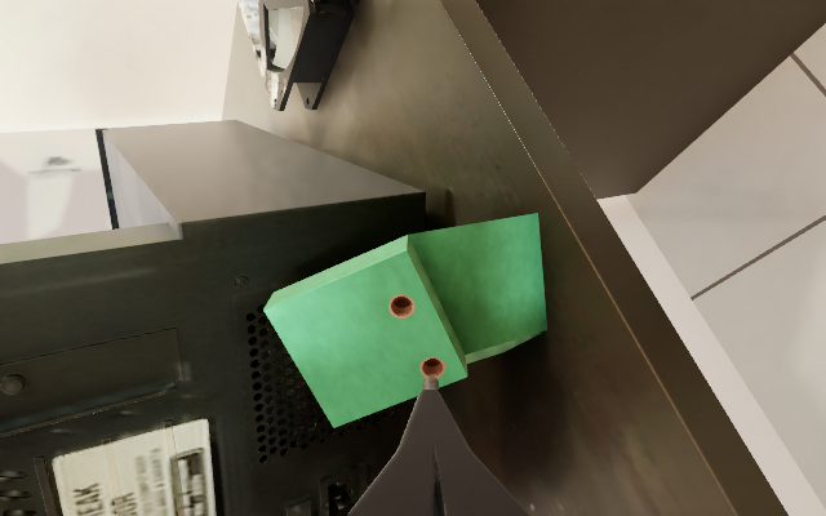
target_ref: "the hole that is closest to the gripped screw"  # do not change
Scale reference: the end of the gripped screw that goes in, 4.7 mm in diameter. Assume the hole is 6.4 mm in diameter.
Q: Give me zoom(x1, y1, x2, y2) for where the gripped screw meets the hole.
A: zoom(350, 280, 480, 410)
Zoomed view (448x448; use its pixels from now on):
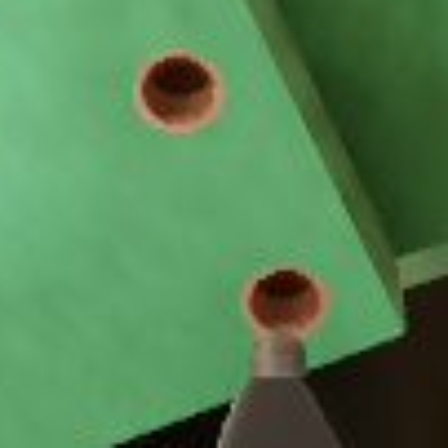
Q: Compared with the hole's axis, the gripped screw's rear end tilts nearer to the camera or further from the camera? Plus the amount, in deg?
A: Can't tell exactly from this view: somewhere between 1° further and 39° further. A closer look or another angle would help.
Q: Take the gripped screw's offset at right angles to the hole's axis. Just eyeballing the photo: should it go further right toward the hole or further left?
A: It should go further right.
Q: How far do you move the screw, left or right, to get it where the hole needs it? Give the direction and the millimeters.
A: 1 mm right
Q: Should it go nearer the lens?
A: No
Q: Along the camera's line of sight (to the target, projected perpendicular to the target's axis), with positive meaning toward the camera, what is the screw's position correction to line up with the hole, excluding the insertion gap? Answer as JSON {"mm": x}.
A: {"mm": -6}
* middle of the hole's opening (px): (284,302)
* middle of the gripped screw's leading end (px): (277,350)
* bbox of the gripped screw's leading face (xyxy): [248, 327, 306, 372]
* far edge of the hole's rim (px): (286,333)
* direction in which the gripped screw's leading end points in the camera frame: [0.00, -0.48, 0.87]
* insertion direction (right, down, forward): [0.01, -0.34, 0.94]
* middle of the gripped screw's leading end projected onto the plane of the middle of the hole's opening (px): (273,246)
